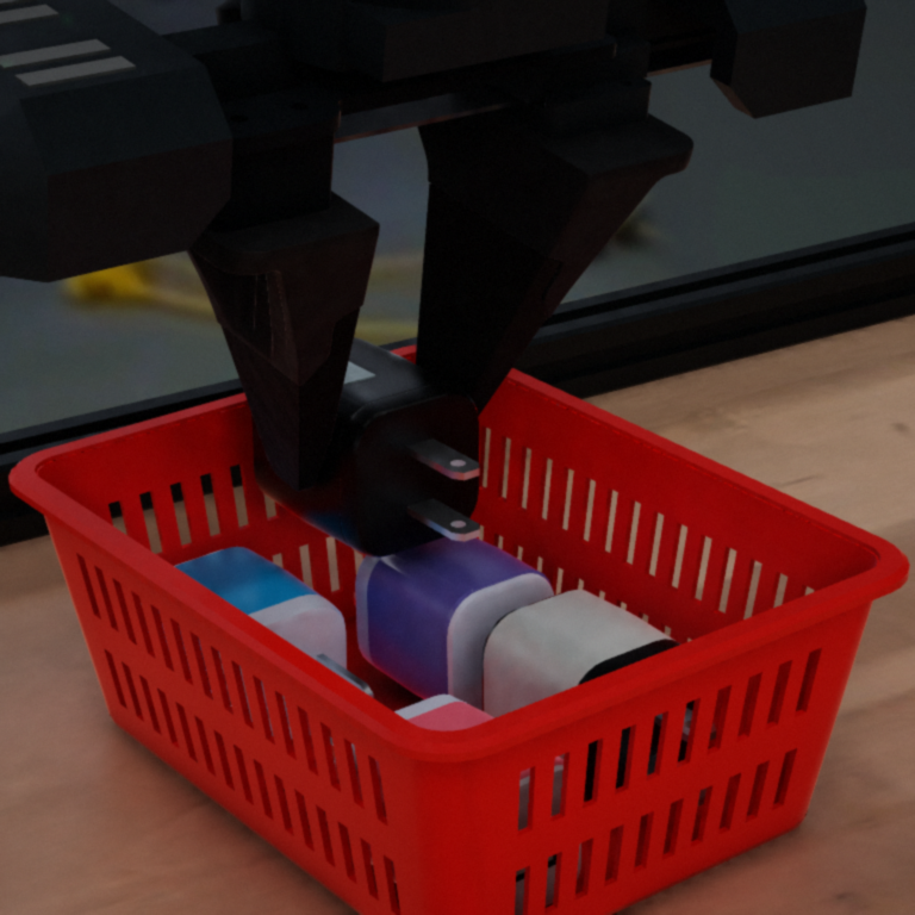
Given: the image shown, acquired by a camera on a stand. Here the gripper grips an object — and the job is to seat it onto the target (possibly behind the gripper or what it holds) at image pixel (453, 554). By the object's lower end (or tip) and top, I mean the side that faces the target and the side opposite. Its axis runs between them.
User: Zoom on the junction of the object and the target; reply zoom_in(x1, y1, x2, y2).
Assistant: zoom_in(130, 160, 670, 700)
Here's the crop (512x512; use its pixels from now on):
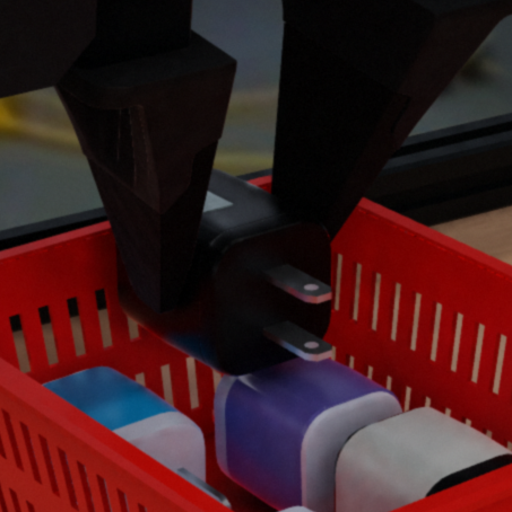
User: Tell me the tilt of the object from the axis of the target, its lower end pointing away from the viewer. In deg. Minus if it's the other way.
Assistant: 0
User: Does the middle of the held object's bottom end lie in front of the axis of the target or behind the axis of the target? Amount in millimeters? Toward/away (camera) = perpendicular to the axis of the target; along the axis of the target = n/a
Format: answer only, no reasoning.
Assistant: behind, 11 mm
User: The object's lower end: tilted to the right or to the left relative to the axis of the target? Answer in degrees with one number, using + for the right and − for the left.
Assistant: -1
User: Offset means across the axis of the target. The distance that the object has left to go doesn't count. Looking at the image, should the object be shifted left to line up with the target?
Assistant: No
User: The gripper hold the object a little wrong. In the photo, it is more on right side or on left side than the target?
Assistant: Left side
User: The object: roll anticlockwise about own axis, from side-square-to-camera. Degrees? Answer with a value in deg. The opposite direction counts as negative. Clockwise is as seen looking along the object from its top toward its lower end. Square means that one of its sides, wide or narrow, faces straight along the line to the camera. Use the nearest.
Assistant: 35
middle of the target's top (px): [306, 373]
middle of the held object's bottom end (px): [223, 339]
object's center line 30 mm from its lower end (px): [220, 209]
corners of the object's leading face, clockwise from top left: [128, 325], [219, 297], [321, 355], [227, 386]
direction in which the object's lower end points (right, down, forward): [0.00, 0.91, 0.41]
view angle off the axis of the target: 64 degrees
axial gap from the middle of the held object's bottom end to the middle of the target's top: 3 mm
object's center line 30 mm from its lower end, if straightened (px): [218, 208]
